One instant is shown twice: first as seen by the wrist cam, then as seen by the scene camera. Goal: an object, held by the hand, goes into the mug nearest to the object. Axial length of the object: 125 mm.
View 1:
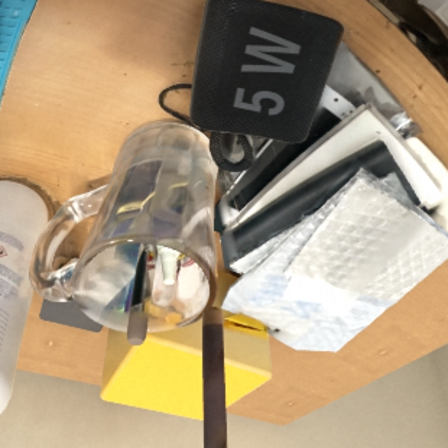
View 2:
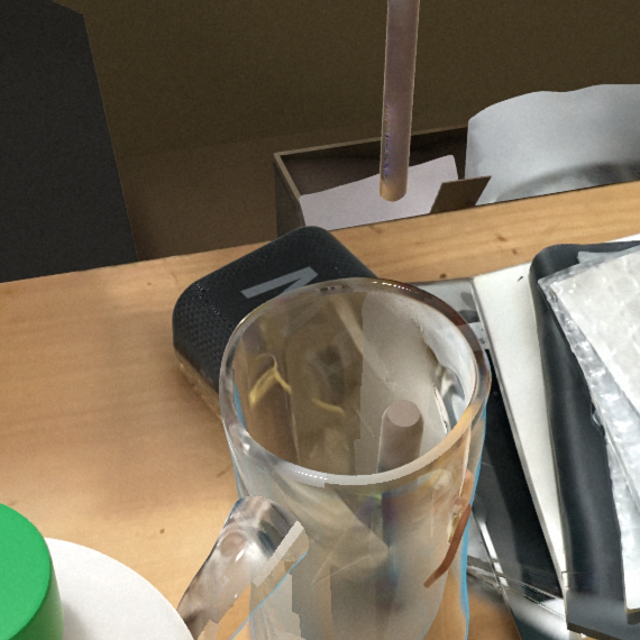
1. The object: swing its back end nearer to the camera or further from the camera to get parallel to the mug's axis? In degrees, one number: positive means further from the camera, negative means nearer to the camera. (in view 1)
-1
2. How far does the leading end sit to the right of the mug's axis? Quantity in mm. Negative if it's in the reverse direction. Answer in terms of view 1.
31
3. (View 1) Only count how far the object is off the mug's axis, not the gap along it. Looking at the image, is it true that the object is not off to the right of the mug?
No
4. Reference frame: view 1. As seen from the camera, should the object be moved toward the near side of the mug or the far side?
far
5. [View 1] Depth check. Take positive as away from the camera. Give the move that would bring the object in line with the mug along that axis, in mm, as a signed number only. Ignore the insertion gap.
+23
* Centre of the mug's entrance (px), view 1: (142, 293)
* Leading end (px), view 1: (212, 310)
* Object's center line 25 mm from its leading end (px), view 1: (213, 364)
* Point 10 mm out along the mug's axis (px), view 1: (141, 308)
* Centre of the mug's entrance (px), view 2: (354, 376)
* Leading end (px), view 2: (392, 193)
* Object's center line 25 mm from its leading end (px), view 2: (396, 122)
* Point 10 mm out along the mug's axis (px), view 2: (354, 351)
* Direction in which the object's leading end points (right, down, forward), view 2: [-0.07, 0.58, 0.81]
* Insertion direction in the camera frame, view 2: [-0.07, 0.59, 0.81]
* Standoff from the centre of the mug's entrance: 29 mm
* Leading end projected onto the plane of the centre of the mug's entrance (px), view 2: (389, 270)
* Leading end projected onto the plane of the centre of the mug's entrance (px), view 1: (211, 261)
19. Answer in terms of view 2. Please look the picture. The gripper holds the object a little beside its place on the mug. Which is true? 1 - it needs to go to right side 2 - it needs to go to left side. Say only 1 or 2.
2
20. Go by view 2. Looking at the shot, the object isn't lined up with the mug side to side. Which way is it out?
Right
